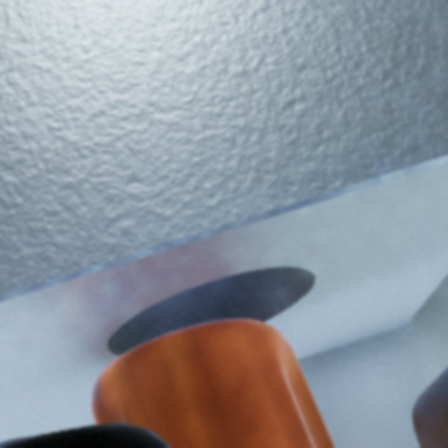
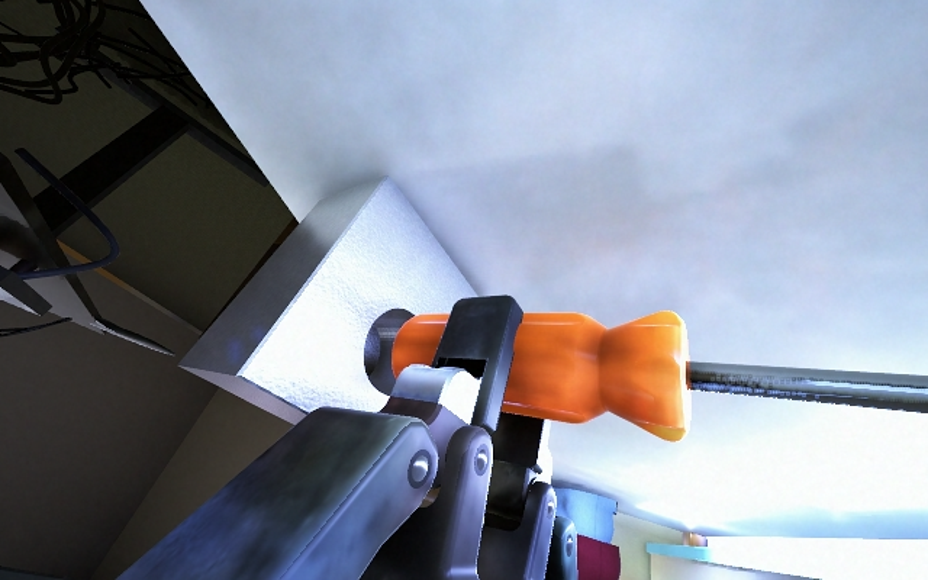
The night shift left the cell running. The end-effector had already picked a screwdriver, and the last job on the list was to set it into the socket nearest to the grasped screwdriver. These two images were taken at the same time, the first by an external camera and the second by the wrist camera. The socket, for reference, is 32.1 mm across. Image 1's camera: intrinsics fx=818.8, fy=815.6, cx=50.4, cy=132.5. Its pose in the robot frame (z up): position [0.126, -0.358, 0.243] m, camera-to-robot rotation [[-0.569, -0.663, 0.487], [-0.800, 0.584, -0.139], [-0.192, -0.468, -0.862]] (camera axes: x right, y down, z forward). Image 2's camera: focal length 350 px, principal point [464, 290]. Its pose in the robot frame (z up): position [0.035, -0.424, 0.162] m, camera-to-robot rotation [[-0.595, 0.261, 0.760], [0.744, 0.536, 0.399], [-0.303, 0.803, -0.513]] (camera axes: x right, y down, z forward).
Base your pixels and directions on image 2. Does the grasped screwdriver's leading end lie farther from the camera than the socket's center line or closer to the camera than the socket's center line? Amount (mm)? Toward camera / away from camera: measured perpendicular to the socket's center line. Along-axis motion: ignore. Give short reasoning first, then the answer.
Image 2: leading end at [416, 354], socket at [398, 351]
Image 1: leading end at [180, 350], socket at [211, 315]
Let g be the gap along the axis, d the offset away from image 2's camera, and s the offset downward in image 2
s ≈ 0.6 mm
In image 2 it looks 6.6 mm out along the axis: 0.7 g + 0.72 d = 6.6
In image 1 it looks -6.1 mm across the axis (right is positive): -0.93 d - 0.37 s = -6.1
Solving: g = 2.9 mm, d = 6.3 mm
Answer: farther, 6.3 mm
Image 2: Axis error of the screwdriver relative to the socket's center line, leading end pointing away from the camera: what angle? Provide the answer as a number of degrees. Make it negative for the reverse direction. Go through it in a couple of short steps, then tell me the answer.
Leading end at [416, 354]
50 mm back along its center line: [539, 363]
If it were straight, that would be at [539, 361]
The difference has a component of 0.3 px closer to the camera
At about 1.37 px/mm, that's 0.3 / 1.37 = 0.2 mm
Its rear end leans asin(0.2 / 50) = 0° that way
Answer: 0
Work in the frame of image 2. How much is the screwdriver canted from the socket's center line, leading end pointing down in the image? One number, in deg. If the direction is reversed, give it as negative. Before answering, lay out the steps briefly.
Leading end at [416, 354]
50 mm back along its center line: [539, 363]
If it were straight, that would be at [539, 361]
The difference has a component of 2.3 px down in the image
At about 3.43 px/mm, that's 2.3 / 3.43 = 0.7 mm
Its rear end leans asin(0.7 / 50) = 1° that way, so its leading end points up in the image
Answer: -1
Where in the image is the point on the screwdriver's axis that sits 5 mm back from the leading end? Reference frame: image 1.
[191, 383]
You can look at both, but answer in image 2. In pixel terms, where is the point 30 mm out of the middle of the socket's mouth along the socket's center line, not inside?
[464, 355]
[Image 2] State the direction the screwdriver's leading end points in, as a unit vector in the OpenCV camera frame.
[-0.81, 0.05, 0.58]
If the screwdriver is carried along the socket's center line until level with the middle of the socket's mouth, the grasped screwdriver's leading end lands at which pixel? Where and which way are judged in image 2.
[410, 353]
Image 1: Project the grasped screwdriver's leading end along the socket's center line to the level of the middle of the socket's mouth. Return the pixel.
[173, 332]
